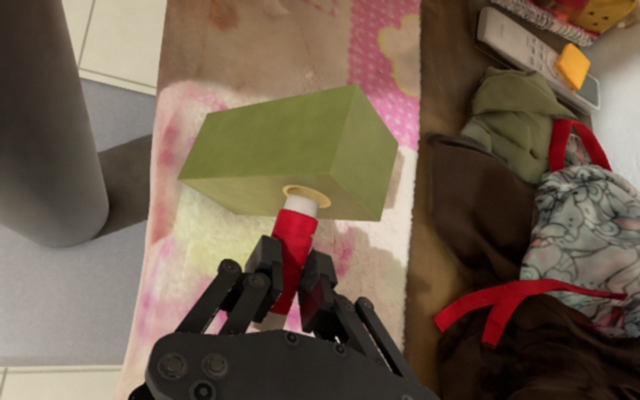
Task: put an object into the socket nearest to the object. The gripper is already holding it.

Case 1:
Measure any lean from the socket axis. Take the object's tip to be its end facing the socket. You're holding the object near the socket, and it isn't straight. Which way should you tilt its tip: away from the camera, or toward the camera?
away

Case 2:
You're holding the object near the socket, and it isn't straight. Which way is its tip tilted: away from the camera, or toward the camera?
toward

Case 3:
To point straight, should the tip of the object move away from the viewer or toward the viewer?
away

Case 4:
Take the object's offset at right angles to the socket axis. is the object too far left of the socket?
yes
